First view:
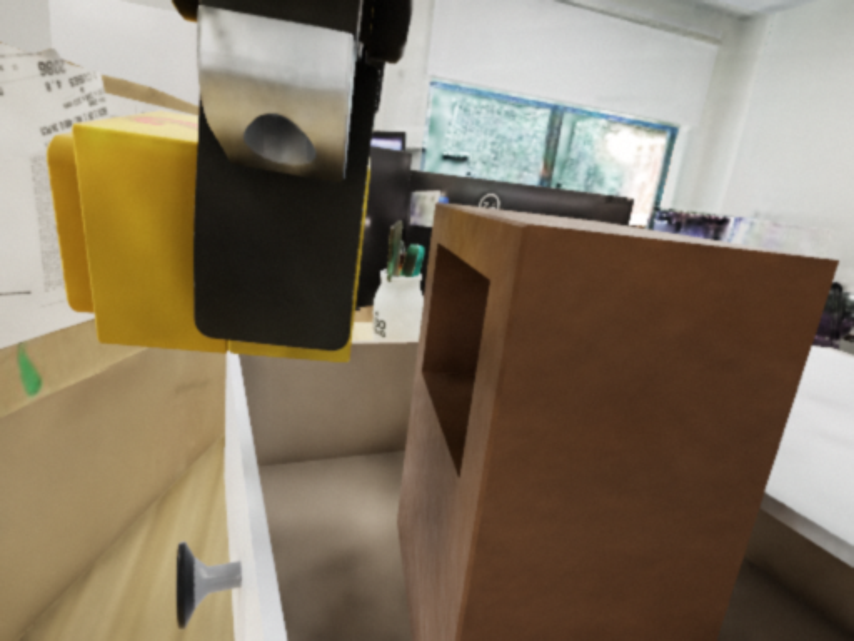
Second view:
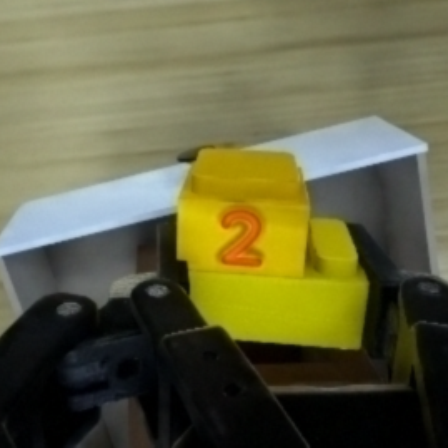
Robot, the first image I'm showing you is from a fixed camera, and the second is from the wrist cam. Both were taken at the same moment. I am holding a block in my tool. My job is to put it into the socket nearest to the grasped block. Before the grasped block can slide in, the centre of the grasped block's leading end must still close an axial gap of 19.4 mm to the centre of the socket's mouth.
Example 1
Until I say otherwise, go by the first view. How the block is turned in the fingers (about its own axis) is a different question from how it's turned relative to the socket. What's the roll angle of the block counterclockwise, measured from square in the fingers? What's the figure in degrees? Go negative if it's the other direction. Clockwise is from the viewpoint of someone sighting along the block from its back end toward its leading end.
-9
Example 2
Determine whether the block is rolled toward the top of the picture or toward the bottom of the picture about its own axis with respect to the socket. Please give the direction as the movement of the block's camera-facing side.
down
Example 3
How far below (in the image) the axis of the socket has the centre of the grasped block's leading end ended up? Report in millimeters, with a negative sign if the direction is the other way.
-19.5
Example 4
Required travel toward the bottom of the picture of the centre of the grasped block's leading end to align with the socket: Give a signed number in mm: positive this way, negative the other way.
+19.5
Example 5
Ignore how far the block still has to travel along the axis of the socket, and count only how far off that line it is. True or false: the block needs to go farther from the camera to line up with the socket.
True
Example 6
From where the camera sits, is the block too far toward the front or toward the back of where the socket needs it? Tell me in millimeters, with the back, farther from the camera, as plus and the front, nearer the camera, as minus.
-1.4 mm
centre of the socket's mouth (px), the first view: (446, 338)
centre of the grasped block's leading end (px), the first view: (360, 232)
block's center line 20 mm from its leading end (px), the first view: (253, 219)
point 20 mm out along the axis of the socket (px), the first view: (348, 331)
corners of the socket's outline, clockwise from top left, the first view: (437, 242), (490, 279), (459, 480), (421, 372)
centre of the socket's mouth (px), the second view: (243, 332)
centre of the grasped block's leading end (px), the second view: (265, 310)
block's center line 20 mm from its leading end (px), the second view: (270, 245)
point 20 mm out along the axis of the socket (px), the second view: (246, 276)
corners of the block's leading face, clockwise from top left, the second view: (188, 277), (342, 289), (361, 350), (174, 335)
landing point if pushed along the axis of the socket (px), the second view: (261, 369)
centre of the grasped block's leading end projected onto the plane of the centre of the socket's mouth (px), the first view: (457, 243)
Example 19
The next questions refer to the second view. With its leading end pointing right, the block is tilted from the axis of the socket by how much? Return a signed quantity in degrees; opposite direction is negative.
0
